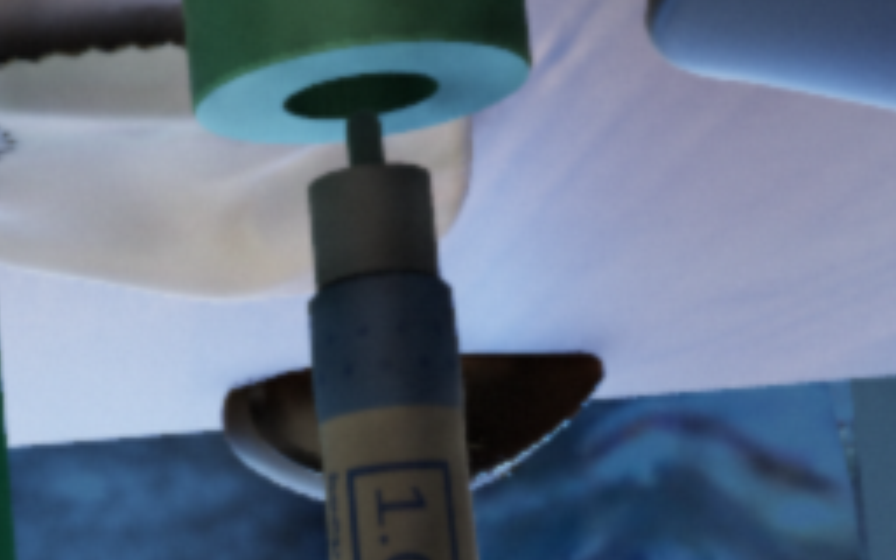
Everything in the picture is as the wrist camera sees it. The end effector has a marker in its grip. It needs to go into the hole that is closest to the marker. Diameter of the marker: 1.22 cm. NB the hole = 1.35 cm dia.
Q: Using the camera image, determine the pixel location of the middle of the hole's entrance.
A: [360, 96]
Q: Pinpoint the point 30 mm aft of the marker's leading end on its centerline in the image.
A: [393, 455]
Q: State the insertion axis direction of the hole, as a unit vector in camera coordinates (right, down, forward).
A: [-0.08, -0.99, 0.08]
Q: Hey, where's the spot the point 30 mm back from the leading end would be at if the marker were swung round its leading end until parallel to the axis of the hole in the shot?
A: [395, 458]
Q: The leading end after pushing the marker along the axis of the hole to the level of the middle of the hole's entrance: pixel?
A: [359, 86]
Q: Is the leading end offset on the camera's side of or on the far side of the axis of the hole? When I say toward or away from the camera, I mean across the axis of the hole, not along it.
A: Camera's side
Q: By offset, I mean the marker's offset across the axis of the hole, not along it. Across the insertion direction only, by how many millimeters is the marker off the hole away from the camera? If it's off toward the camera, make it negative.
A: -3.1 mm
